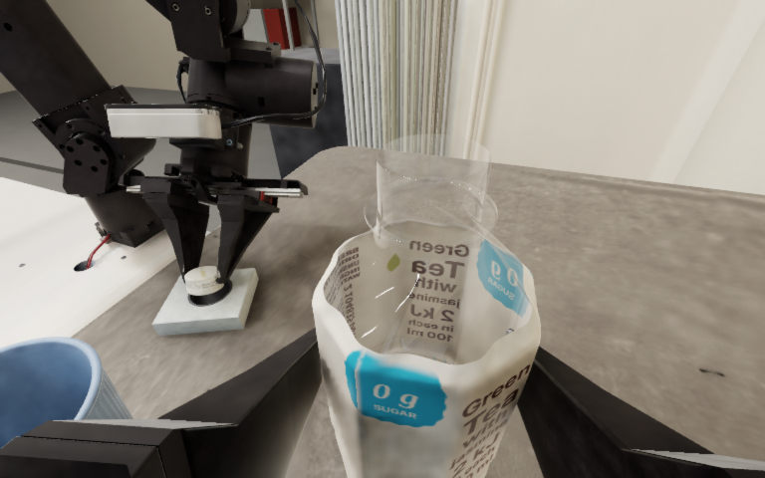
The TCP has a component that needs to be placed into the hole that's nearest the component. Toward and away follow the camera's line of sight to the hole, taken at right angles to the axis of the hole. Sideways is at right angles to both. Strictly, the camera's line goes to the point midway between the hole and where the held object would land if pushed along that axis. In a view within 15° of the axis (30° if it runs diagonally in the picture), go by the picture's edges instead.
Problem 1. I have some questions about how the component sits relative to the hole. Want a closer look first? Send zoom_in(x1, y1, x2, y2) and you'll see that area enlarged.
zoom_in(160, 240, 260, 340)
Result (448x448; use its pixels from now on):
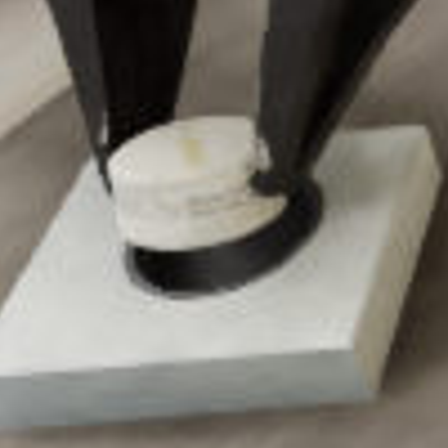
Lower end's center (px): (205, 213)
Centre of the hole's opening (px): (225, 229)
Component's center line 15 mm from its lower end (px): (193, 146)
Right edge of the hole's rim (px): (311, 192)
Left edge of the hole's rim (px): (135, 267)
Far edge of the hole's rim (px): (204, 183)
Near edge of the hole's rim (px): (248, 278)
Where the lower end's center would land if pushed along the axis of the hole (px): (213, 230)
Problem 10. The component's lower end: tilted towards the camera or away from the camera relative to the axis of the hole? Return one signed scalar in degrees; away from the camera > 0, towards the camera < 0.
-11
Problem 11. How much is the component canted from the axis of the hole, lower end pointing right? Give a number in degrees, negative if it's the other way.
-12
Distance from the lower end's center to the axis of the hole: 2.3 mm
